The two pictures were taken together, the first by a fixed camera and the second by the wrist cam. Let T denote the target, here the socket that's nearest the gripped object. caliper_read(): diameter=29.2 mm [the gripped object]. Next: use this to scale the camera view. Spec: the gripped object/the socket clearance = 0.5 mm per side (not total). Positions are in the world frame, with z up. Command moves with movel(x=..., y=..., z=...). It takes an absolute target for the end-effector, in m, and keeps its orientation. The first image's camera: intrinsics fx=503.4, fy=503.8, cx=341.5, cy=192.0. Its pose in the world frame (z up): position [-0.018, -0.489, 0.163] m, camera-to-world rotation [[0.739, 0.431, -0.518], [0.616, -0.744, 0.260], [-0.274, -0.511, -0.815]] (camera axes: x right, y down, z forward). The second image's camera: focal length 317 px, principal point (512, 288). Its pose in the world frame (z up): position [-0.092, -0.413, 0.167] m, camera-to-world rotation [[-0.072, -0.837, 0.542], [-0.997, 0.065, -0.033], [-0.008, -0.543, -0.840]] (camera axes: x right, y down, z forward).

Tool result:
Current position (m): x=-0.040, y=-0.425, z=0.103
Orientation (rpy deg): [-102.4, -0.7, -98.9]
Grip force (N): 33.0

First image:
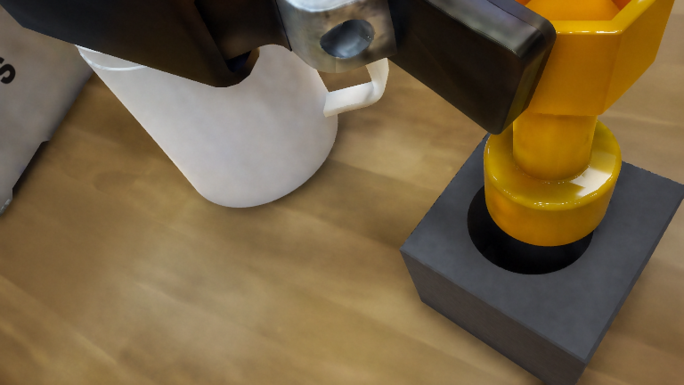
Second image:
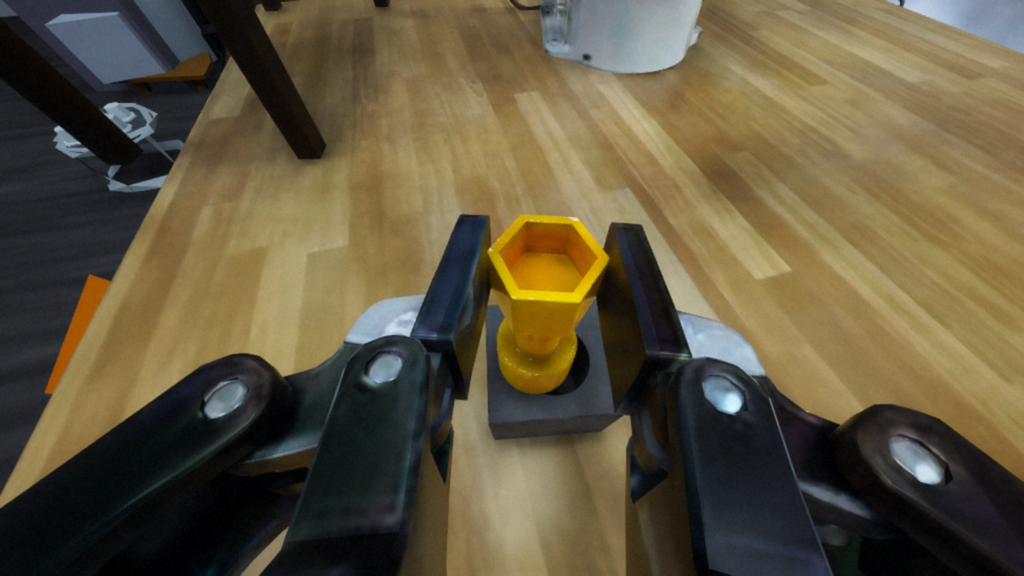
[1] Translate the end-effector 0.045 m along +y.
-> movel(x=-0.040, y=-0.380, z=0.103)
